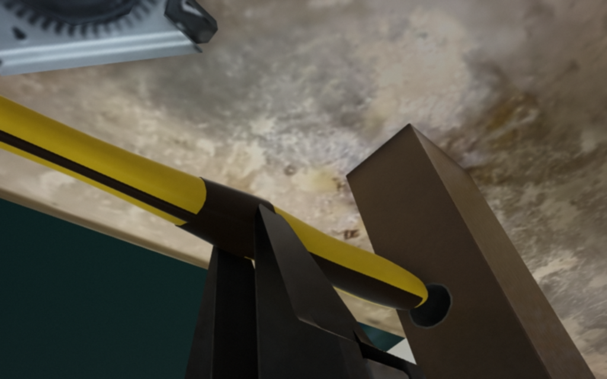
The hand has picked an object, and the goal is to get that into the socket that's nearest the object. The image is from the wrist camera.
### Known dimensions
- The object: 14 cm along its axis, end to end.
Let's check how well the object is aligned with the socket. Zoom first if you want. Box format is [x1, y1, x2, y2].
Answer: [270, 179, 470, 379]
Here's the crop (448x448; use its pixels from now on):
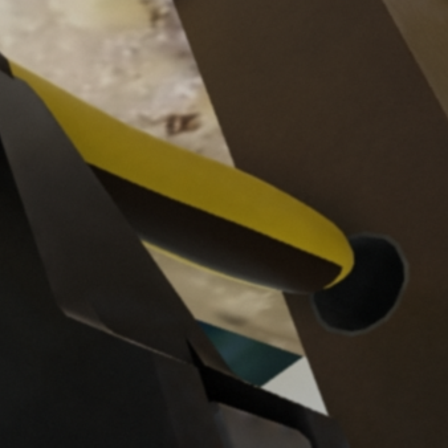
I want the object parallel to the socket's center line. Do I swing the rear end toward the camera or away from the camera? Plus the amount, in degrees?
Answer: 8° away
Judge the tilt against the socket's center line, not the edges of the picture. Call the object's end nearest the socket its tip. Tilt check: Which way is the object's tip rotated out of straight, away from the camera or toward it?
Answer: The tip is rotated 8° away from the camera.
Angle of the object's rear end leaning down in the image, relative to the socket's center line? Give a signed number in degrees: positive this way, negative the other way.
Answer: 2
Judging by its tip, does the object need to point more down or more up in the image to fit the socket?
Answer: down
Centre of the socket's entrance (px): (357, 283)
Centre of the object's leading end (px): (335, 268)
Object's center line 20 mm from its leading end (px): (249, 232)
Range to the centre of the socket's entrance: 15.2 cm
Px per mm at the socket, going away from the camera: 6.9
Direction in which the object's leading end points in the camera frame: [0.62, 0.34, 0.70]
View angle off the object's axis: 29°
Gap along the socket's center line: 5.4 mm
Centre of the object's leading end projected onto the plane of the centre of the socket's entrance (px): (359, 281)
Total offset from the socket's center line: 0.4 mm
